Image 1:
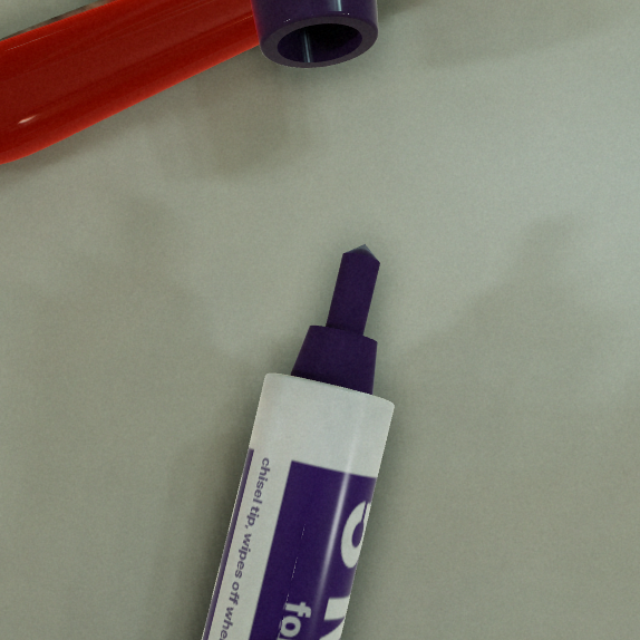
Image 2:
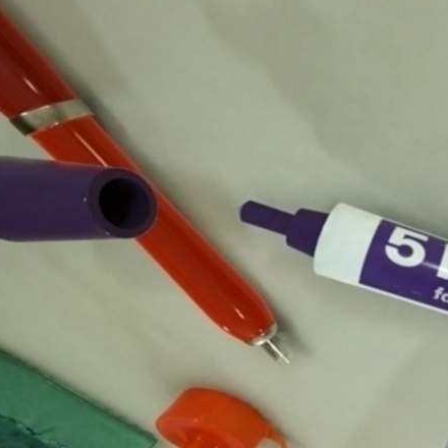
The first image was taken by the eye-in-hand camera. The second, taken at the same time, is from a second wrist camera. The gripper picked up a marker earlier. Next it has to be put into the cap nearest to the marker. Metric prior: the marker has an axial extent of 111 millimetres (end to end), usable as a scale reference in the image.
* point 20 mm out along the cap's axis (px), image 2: [217, 207]
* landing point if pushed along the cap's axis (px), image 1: [336, 31]
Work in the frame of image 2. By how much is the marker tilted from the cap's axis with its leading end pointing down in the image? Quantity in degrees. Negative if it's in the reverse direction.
-18
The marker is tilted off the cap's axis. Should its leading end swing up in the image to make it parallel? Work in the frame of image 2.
no
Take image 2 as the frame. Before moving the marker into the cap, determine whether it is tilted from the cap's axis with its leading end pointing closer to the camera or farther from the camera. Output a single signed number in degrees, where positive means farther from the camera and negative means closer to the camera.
-11
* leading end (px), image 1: [365, 243]
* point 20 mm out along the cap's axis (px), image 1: [340, 197]
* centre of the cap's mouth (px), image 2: [126, 203]
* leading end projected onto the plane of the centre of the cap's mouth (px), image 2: [108, 202]
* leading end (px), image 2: [236, 207]
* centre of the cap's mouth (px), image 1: [319, 44]
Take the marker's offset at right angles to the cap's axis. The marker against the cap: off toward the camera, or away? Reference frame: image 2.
toward the camera
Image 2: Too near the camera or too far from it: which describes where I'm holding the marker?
Too near the camera.
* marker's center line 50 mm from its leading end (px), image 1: [275, 623]
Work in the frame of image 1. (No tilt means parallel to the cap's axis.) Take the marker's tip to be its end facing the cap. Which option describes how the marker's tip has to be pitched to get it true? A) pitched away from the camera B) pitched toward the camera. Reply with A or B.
B
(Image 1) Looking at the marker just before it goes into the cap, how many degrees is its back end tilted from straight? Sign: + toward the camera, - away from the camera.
+3°
